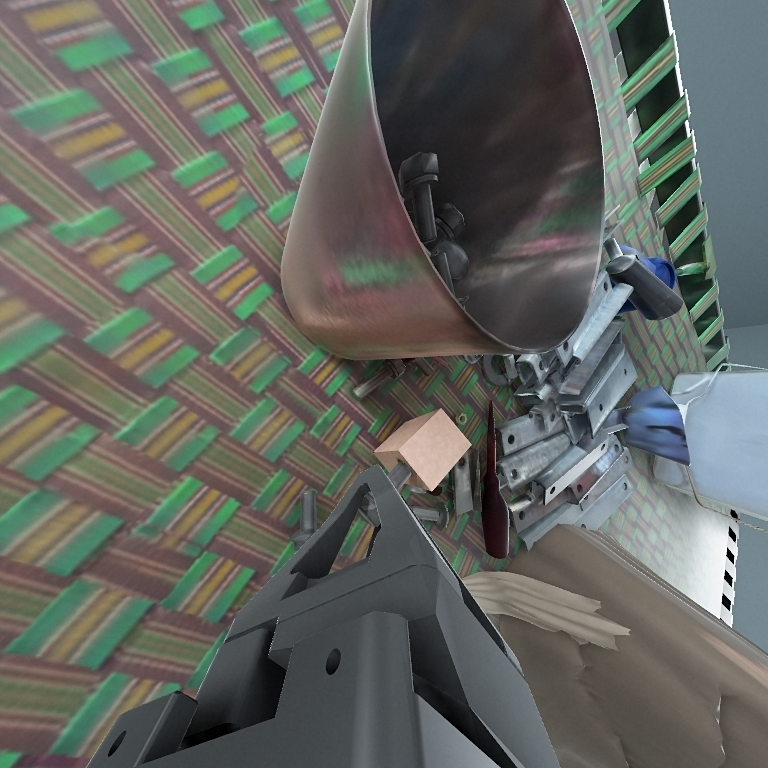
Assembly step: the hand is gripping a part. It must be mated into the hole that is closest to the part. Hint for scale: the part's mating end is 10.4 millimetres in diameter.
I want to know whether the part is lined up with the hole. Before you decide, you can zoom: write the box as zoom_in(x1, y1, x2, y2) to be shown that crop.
zoom_in(340, 430, 440, 530)
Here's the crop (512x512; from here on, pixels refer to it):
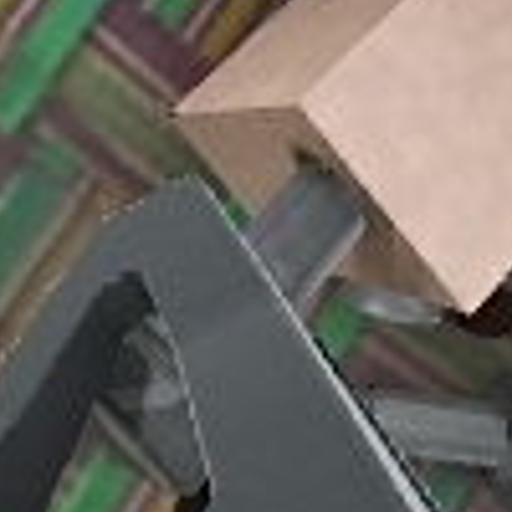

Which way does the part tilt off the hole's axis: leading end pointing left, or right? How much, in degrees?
Left, 3 deg

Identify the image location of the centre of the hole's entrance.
(330, 187)

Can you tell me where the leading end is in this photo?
(337, 190)

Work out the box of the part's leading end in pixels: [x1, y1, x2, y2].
[304, 158, 371, 222]

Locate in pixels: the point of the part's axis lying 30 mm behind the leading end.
(165, 394)

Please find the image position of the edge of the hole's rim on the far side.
(321, 196)

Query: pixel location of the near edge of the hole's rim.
(339, 177)

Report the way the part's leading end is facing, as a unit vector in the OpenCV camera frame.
[0.67, -0.57, 0.48]

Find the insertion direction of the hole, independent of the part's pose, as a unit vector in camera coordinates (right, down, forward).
[0.72, -0.56, 0.40]

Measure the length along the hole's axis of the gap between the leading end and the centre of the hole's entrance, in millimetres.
1.5 mm

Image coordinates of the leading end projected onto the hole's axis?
(321, 196)

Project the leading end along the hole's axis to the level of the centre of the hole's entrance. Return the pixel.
(345, 181)
